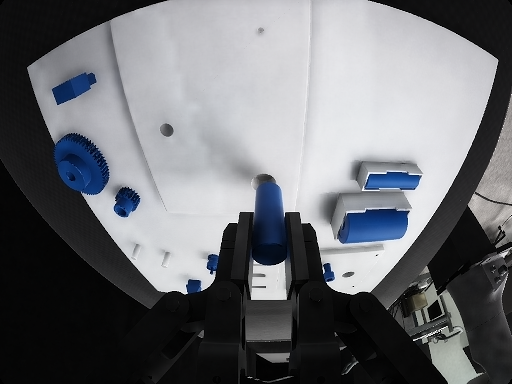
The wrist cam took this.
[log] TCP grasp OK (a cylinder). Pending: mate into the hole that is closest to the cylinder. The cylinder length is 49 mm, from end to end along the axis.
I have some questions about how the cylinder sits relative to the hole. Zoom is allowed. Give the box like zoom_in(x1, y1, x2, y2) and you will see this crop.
zoom_in(190, 130, 350, 290)
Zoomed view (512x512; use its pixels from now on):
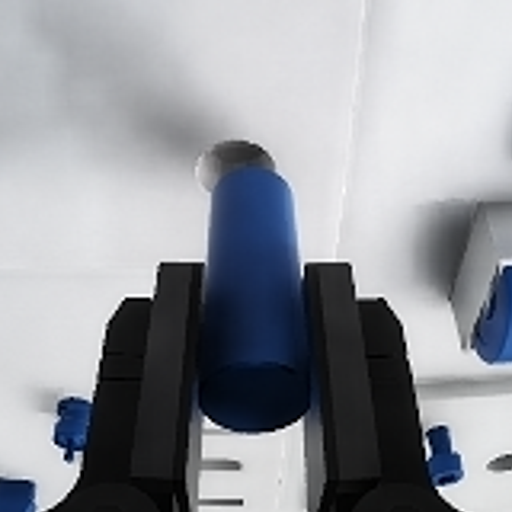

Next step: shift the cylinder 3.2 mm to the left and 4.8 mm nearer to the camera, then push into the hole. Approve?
No. That move goes the wrong way. Tilt the cylinder's back end 8 degrees further from the camera, pivoting on its leading end. Move the cylinder 3.2 mm to the left and 4.8 mm further from the camera. Then guide it straight in.
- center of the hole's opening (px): [236, 172]
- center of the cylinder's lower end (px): [252, 201]
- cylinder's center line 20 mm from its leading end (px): [253, 267]
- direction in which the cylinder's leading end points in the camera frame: [0.04, -0.56, 0.83]
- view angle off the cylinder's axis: 34 degrees
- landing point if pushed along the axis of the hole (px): [251, 154]
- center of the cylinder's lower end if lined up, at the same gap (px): [235, 219]
